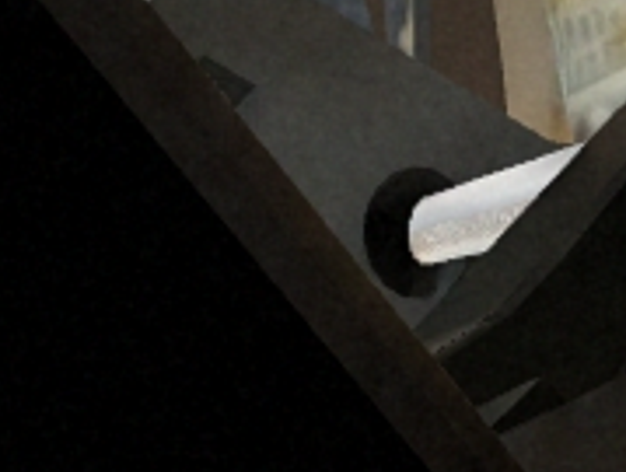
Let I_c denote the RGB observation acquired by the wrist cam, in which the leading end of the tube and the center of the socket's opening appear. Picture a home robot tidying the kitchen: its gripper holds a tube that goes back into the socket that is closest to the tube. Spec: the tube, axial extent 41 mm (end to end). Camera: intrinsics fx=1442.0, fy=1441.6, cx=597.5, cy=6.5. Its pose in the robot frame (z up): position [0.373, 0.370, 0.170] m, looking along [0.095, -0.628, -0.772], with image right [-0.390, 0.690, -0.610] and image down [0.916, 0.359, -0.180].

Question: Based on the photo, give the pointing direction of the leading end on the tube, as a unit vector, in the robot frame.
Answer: [0.60, -0.79, -0.11]
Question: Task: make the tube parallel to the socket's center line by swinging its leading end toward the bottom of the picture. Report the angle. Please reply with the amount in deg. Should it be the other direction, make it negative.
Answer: 3
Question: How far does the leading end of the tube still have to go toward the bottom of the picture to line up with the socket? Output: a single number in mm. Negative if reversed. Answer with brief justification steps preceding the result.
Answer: Leading end at (428, 229), socket at (418, 231)
Gap along the axis ≈ 1.4 mm
Pushed straight in, it lands at (422, 234)
Its miss has a component of 2.4 px toward the bottom of the picture
Scale that way ≈ 10.67 px/mm
Offset = 2.4 / 10.67 = 0.2 mm
So: -0.2
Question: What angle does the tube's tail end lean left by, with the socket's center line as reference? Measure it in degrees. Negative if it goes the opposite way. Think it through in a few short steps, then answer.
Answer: Leading end at (428, 229)
10 mm back along its center line: (504, 208)
If it were straight, that would be at (479, 195)
The difference has a component of 27.8 px right
At about 10.79 px/mm, that's 27.8 / 10.79 = 2.6 mm
Its tail end leans asin(2.6 / 10) = 15° that way, so its leading end points left
So: -15
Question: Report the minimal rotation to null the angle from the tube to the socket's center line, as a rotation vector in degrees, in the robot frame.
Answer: [12, 8, 6]
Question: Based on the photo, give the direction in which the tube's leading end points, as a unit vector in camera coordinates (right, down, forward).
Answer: [-0.72, 0.28, 0.64]
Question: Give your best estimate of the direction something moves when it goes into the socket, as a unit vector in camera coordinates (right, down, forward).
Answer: [-0.51, 0.40, 0.76]
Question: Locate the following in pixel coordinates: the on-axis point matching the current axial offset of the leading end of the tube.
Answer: (425, 226)
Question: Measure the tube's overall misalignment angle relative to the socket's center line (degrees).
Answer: 15
